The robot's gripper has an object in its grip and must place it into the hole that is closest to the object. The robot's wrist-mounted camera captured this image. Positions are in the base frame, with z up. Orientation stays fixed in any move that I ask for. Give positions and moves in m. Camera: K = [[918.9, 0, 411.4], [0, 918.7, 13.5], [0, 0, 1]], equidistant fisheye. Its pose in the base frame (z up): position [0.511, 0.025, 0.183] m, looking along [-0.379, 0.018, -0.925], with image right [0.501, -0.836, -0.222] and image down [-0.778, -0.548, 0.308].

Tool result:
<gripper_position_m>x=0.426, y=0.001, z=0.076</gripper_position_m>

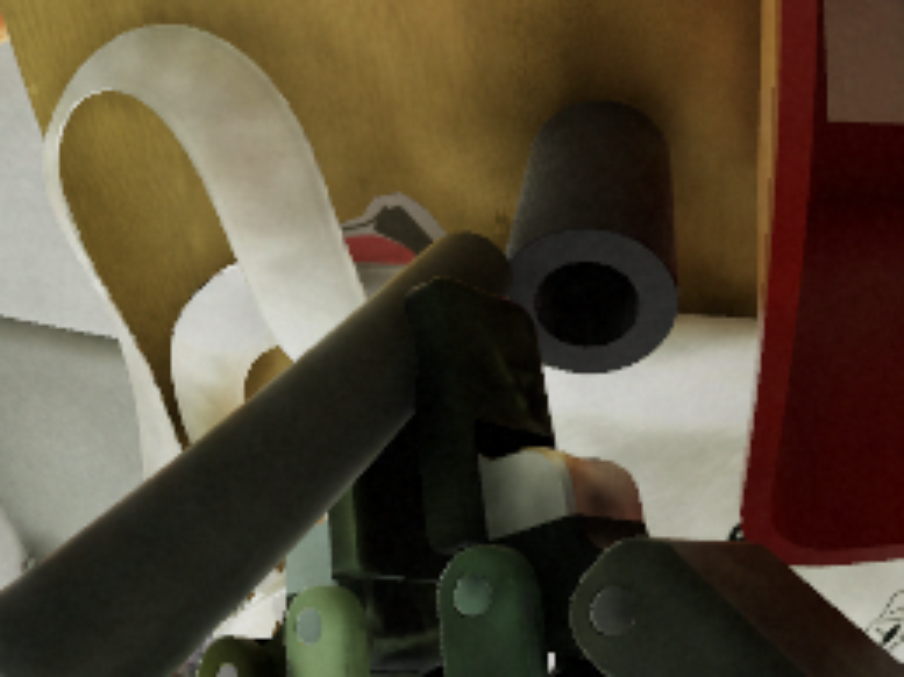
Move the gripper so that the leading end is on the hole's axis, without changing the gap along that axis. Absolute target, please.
x=0.429, y=-0.020, z=0.076

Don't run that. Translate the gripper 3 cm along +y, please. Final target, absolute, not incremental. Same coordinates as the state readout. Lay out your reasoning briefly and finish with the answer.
Now at x=0.426, y=0.001, z=0.076
Move by x=0.000, y=0.030, z=0.000
x: 0.426 + 0.000 = 0.426
y: 0.001 + 0.030 = 0.031
z: 0.076 + 0.000 = 0.076
Answer: x=0.426, y=0.031, z=0.076
